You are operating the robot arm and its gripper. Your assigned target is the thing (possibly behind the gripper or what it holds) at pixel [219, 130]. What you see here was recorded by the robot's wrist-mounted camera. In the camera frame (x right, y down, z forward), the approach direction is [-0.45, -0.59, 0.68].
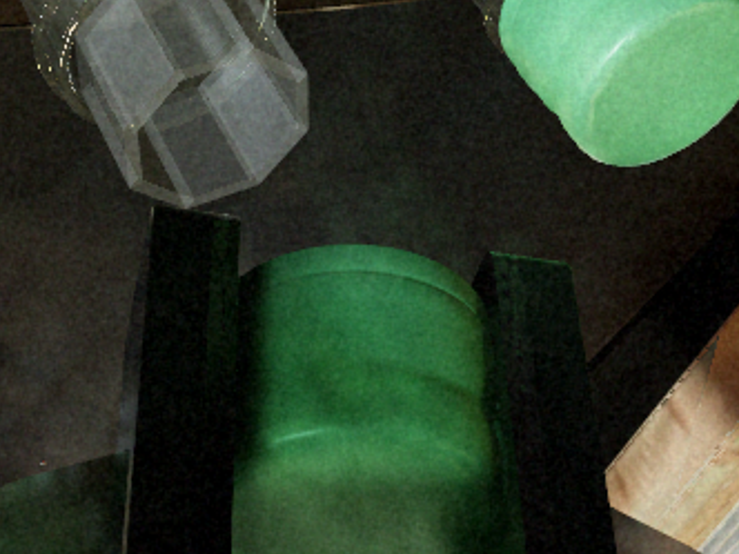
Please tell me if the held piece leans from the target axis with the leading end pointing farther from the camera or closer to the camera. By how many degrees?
Farther, 8°
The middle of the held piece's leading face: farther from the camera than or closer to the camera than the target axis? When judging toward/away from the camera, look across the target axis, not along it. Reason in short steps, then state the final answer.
Leading end at [348, 335], target at [219, 130]
Gap along the axis ≈ 25.7 mm
Pushed straight on, it lands at [238, 145]
Its miss has a component of 22.5 px farther from the camera
Scale that way ≈ 6.72 px/mm
Offset = 22.5 / 6.72 = 3.3 mm
=> Farther
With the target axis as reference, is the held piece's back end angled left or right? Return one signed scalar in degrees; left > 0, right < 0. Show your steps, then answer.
Leading end at [348, 335]
10 mm back along its center line: [349, 432]
If it were straight, that would be at [398, 422]
The difference has a component of 47.3 px left
At about 12.05 px/mm, that's 47.3 / 12.05 = 3.9 mm
Its back end leans asin(3.9 / 10) = 23° that way, so its leading end points right
=> 23
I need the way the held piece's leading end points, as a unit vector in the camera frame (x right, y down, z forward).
[-0.04, -0.65, 0.76]
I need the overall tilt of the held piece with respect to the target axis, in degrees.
24°
